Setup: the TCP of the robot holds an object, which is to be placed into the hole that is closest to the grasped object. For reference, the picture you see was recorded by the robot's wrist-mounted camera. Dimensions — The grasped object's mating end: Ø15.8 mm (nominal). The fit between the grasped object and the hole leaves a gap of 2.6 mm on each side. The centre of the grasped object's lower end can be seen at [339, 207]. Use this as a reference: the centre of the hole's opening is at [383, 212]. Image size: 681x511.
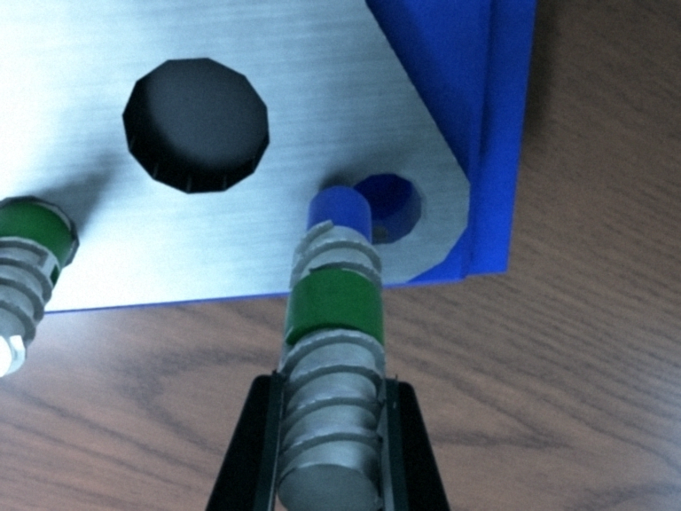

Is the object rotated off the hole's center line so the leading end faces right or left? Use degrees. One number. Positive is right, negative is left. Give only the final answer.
8
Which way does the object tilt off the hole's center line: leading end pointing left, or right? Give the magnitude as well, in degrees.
Right, 8°
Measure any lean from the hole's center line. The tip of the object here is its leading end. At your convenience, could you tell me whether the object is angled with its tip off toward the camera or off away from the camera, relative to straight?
Toward
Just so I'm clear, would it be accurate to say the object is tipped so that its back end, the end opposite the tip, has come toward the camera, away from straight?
No
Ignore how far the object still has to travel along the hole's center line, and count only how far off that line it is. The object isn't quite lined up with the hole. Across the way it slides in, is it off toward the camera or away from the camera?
toward
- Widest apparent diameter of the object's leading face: 56 px
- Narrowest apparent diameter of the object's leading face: 47 px
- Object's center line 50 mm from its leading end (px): [333, 342]
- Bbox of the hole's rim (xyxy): [341, 173, 424, 249]
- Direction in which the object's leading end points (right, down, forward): [0.02, -0.58, 0.81]
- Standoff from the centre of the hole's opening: 4 mm
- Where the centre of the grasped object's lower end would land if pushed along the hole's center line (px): [337, 199]
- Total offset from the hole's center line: 13 mm
